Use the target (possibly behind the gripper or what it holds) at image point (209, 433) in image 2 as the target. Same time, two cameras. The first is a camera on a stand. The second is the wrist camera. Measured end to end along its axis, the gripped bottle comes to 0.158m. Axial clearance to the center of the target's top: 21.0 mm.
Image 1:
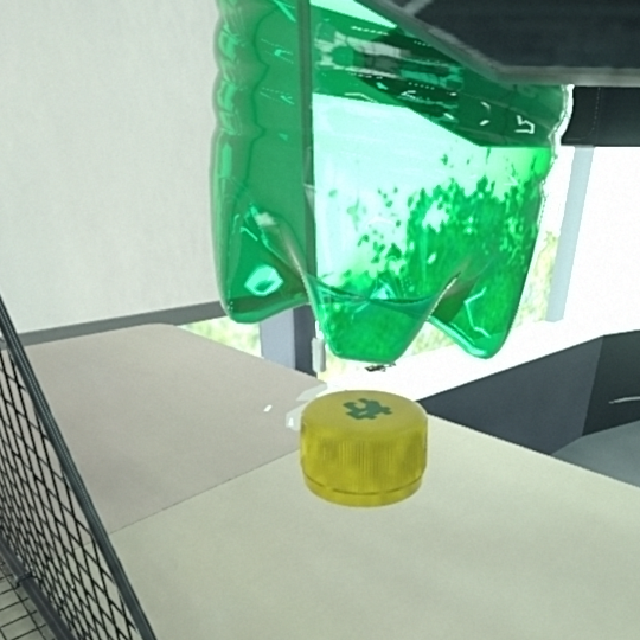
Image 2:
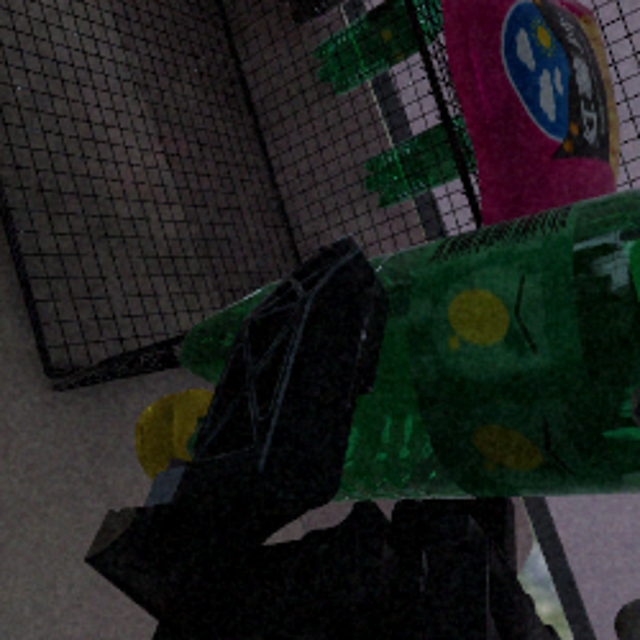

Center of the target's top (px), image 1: (365, 408)
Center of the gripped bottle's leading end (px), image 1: (365, 330)
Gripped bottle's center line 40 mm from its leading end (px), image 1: (396, 93)
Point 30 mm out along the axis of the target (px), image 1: (368, 273)
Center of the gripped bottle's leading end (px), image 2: (239, 399)
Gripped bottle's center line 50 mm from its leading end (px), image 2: (394, 376)
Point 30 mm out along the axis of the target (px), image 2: (285, 411)
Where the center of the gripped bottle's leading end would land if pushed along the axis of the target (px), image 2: (187, 415)
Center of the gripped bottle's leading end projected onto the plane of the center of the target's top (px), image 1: (364, 427)

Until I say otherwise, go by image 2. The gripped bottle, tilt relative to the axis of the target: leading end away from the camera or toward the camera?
Away

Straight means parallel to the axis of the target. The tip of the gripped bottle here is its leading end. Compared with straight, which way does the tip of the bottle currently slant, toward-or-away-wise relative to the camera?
Away from the camera

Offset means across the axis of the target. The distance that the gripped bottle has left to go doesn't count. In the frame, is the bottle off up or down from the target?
up

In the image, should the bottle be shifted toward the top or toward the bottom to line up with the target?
Toward the bottom

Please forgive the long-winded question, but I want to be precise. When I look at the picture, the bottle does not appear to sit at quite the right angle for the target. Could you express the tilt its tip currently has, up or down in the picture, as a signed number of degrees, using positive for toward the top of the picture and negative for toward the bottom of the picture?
+7°

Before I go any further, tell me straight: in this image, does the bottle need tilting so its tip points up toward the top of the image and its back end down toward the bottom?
No

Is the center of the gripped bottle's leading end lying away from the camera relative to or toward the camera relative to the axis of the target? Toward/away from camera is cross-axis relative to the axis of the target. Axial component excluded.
Toward

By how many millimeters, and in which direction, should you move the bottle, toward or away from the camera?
7 mm away from the camera

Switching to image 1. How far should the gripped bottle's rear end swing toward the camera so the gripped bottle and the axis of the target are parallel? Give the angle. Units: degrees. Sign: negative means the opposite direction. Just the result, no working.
3

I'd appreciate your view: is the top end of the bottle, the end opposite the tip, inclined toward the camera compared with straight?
No
